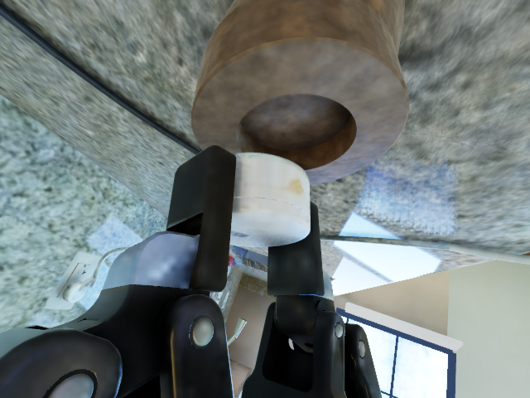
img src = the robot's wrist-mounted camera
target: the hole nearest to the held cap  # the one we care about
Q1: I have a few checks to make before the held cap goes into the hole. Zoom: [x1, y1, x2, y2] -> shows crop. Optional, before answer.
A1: [70, 30, 360, 320]
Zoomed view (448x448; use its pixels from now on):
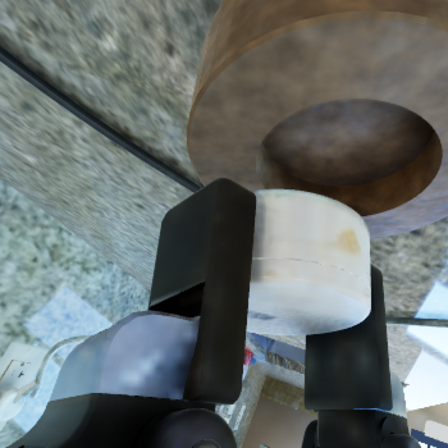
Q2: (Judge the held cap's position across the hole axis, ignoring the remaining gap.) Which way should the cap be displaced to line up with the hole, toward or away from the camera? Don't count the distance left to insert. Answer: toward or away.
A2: toward
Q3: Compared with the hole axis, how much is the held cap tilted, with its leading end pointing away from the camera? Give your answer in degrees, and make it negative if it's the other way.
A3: 1
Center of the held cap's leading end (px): [284, 239]
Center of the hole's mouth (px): [346, 171]
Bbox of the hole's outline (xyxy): [256, 98, 442, 218]
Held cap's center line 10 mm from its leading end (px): [282, 276]
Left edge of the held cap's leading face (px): [201, 238]
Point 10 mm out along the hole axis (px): [347, 207]
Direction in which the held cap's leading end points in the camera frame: [0.03, -0.90, 0.43]
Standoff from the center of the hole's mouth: 14.9 mm
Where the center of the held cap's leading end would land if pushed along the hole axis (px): [287, 188]
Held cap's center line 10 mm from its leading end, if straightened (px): [282, 277]
